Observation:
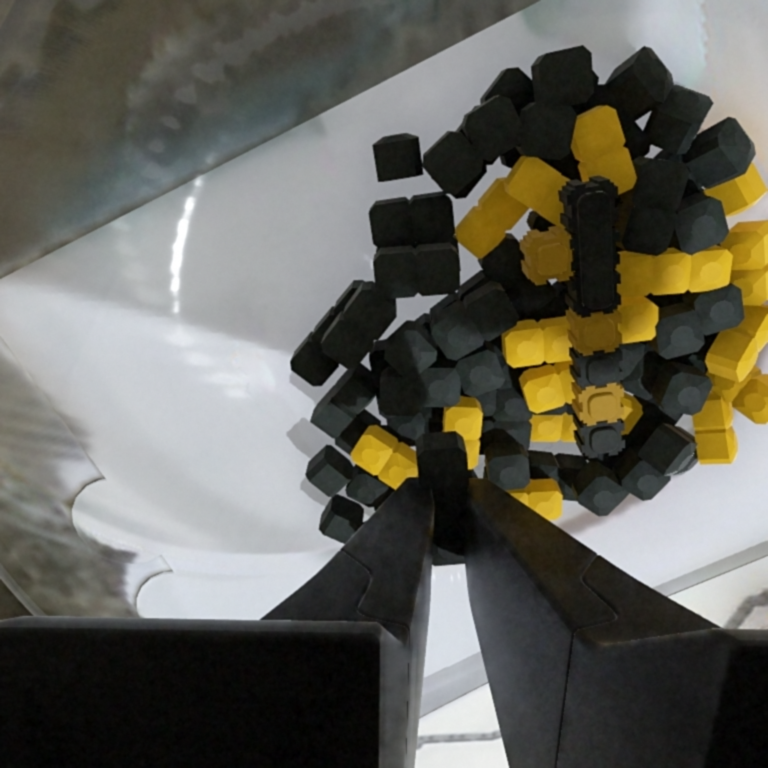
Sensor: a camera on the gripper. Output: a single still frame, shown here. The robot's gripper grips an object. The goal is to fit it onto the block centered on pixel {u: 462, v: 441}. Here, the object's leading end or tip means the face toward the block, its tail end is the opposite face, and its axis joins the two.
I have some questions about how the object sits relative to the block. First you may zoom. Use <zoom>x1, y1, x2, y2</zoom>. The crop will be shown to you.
<zoom>310, 360, 530, 580</zoom>
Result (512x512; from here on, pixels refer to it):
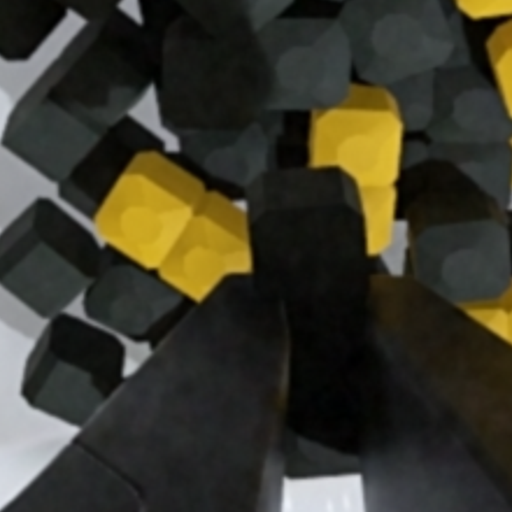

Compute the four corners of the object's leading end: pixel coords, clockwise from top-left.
[243, 173], [355, 162], [374, 422], [269, 431]

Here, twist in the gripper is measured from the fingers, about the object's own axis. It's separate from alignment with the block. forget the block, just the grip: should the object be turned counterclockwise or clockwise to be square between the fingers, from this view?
clockwise

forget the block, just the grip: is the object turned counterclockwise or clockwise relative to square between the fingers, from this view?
counterclockwise

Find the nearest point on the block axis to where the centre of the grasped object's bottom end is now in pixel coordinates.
[374, 293]

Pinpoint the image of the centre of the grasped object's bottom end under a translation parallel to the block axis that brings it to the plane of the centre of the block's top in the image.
[298, 196]

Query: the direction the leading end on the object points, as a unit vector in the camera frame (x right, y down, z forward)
[0.02, -0.35, 0.94]

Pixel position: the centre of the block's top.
[354, 188]

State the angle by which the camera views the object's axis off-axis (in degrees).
30.7

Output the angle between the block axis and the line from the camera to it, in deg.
29.3

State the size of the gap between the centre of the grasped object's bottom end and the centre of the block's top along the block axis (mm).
16.9

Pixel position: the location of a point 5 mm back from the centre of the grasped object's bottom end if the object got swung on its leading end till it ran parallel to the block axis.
[315, 339]

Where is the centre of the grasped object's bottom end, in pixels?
[310, 302]

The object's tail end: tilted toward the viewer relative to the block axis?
yes

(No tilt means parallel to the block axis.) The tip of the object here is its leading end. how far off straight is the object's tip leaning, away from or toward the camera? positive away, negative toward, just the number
+2.7°

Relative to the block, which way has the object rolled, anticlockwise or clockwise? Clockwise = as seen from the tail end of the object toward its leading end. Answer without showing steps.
anticlockwise

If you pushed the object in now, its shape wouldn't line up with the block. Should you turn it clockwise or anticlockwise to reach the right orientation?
Turn it clockwise.

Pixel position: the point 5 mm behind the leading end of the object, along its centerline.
[315, 336]
